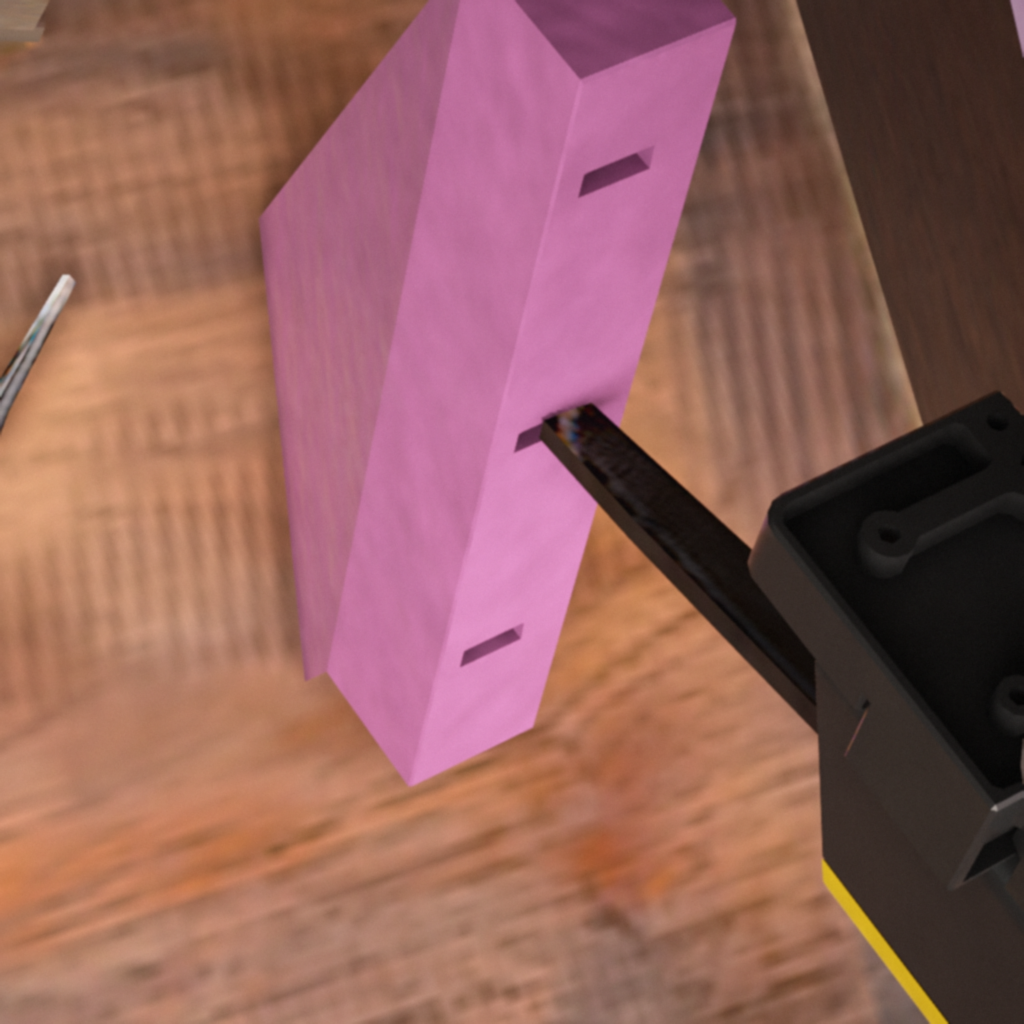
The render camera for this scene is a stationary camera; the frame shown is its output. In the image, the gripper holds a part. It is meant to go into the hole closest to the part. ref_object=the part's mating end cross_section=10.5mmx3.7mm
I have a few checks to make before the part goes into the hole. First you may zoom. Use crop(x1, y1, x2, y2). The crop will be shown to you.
crop(470, 350, 760, 640)
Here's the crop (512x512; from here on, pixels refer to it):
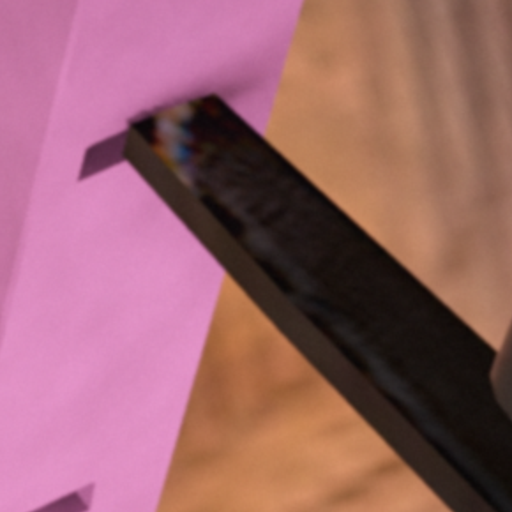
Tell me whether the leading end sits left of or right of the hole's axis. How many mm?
Right, 2.5 mm
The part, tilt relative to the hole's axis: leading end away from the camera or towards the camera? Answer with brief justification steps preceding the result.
If it were straight, the part would be seen about 64° from end-on
It's seen about 59° from end-on
Its tail end leans 64 - 59 = 5° towards the camera, so its leading end points away from the camera
Answer: Away
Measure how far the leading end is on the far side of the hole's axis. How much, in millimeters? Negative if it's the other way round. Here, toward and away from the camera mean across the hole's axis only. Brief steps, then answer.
Leading end at (168, 123), hole at (140, 138)
Gap along the axis ≈ 0.8 mm
Pushed straight in, it lands at (163, 116)
Its miss has a component of 3.5 px towards the camera
Scale that way ≈ 5.36 px/mm
Offset = 3.5 / 5.36 = 0.7 mm
Answer: -0.7
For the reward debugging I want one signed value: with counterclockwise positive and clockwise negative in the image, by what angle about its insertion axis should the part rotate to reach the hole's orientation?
8°
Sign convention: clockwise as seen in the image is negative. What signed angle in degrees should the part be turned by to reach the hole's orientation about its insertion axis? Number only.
8
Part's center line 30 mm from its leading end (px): (399, 357)
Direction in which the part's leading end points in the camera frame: [-0.60, -0.62, 0.51]
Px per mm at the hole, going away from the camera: 5.4
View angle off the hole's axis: 64°
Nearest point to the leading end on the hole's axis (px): (146, 145)
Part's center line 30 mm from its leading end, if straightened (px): (380, 394)
